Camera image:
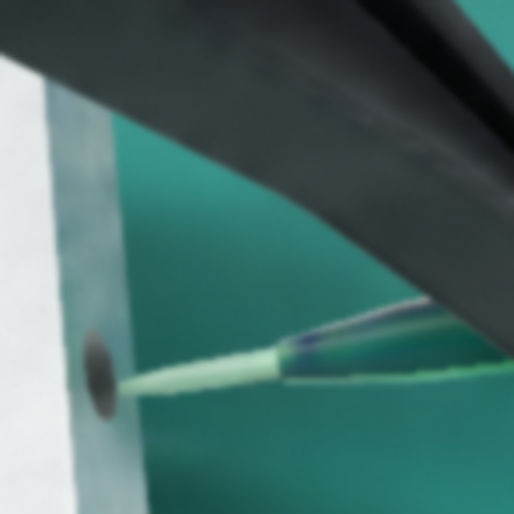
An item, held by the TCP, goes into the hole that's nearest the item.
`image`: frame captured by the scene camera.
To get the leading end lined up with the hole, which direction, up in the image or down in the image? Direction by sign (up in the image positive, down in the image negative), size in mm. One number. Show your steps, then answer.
Leading end at [120, 388], hole at [99, 375]
Gap along the axis ≈ 2.2 mm
Pushed straight in, it lands at [95, 392]
Its miss has a component of 16.8 px down in the image
Scale that way ≈ 12.48 px/mm
Offset = 16.8 / 12.48 = 1.3 mm
So: 1.3
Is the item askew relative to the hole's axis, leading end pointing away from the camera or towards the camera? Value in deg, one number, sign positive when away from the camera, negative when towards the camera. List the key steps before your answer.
If it were straight, the item would be seen about 73° from end-on
It's seen about 75° from end-on
Its back end leans 75 - 73 = 2° away from the camera, so its leading end points towards the camera
So: -2
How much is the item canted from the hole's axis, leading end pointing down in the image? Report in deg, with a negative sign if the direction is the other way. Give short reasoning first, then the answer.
Leading end at [120, 388]
20 mm back along its center line: [371, 348]
If it were straight, that would be at [369, 342]
The difference has a component of 5.4 px down in the image
At about 13.22 px/mm, that's 5.4 / 13.22 = 0.4 mm
Its back end leans asin(0.4 / 20) = 1° that way, so its leading end points up in the image
So: -1
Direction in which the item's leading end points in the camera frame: [-0.93, 0.18, 0.31]
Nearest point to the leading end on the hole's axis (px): [125, 370]
